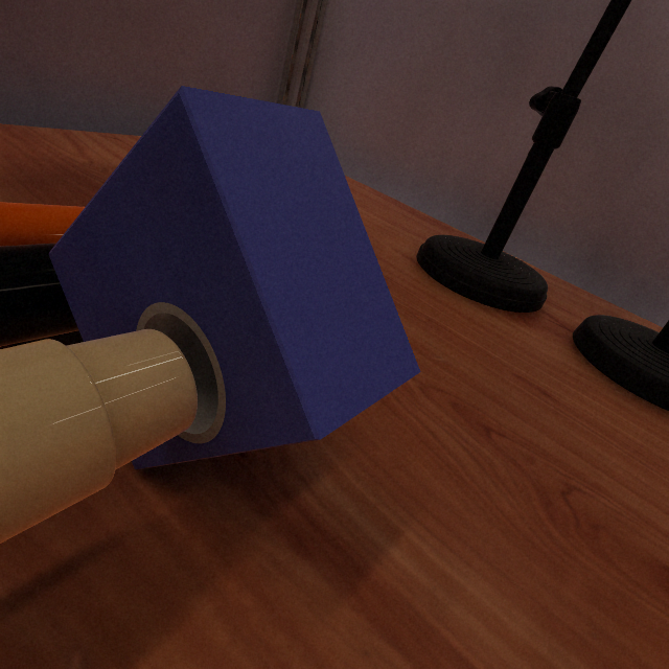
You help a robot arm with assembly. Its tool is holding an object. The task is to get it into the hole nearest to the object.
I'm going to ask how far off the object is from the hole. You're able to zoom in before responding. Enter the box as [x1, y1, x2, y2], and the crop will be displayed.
[0, 140, 380, 520]
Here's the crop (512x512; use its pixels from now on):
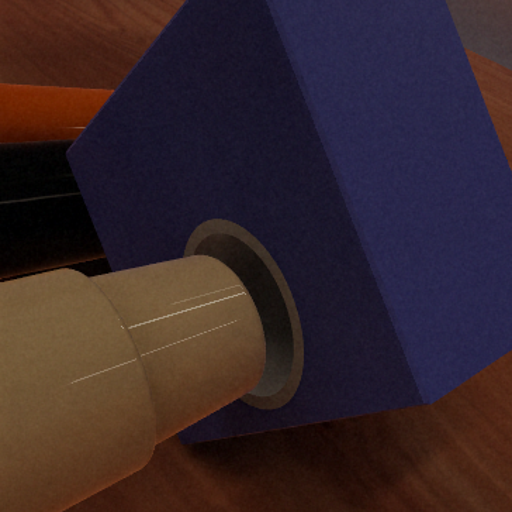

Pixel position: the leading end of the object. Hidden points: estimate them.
[223, 323]

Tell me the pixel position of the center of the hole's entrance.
[237, 316]

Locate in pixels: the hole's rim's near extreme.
[284, 299]

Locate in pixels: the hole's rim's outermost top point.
[207, 236]

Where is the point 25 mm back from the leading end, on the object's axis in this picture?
[68, 382]

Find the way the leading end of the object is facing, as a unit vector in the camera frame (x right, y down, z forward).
[0.60, -0.25, 0.76]

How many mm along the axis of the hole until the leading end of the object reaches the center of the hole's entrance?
7 mm

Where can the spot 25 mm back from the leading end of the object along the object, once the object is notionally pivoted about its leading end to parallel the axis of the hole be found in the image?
[67, 381]

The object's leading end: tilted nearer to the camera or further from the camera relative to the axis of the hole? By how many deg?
further, 0.1°

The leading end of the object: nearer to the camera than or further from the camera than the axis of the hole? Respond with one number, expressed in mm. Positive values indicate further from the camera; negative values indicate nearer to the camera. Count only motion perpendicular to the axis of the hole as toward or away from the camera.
-7

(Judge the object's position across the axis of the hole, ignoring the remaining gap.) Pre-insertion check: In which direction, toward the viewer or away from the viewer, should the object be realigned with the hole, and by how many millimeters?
Away from the viewer, 7 mm
